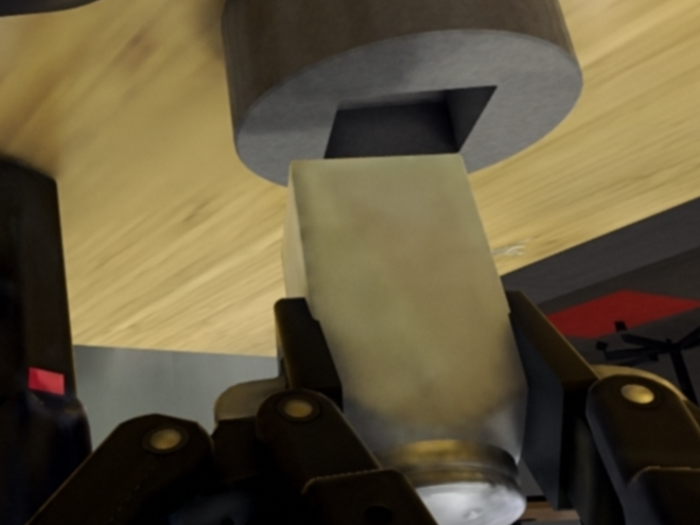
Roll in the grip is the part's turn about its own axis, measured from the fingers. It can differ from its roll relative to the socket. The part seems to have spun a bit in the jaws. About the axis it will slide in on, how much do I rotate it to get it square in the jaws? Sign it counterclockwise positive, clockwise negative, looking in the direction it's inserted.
2°
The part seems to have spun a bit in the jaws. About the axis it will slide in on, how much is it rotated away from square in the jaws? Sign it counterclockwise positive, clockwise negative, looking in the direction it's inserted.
-2°
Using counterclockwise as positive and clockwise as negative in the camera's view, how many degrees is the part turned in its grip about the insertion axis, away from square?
-2°
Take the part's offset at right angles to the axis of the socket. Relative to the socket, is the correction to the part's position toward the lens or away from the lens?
Away from the lens
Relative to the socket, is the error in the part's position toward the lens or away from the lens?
Toward the lens
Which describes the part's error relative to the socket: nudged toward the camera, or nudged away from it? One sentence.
It's nudged toward the camera.
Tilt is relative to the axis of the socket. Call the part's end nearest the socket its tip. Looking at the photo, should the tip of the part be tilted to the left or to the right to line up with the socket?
To the right.
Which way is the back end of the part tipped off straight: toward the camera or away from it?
The back end is tipped toward the camera.
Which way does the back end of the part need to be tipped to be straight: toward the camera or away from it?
The back end needs to be tipped away from the camera.
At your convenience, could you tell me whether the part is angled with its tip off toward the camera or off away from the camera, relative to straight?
Away
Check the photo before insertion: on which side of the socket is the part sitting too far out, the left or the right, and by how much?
The left, 11.8 mm
